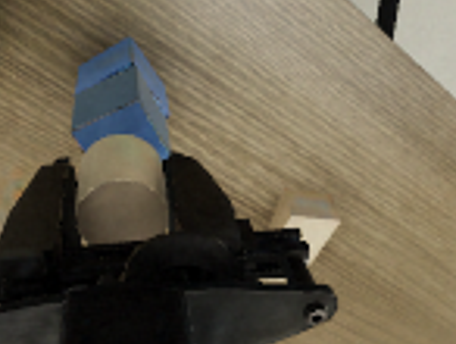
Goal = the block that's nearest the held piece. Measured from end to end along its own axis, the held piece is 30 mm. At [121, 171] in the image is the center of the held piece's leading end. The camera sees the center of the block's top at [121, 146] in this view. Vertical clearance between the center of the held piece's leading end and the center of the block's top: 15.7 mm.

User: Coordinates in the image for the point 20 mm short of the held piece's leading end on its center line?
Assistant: [122, 202]

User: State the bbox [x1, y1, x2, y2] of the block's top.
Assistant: [66, 98, 173, 188]

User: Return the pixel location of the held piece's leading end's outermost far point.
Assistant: [122, 205]

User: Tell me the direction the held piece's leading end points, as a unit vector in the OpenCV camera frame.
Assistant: [-0.09, -0.55, 0.83]

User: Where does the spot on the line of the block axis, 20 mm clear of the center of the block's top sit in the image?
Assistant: [122, 177]

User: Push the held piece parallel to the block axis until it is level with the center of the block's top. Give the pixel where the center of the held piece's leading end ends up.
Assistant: [121, 147]

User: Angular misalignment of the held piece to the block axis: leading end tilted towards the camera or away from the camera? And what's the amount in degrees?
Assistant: 5.0° away

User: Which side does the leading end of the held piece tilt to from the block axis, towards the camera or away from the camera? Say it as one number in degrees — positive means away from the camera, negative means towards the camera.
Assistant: 5.0
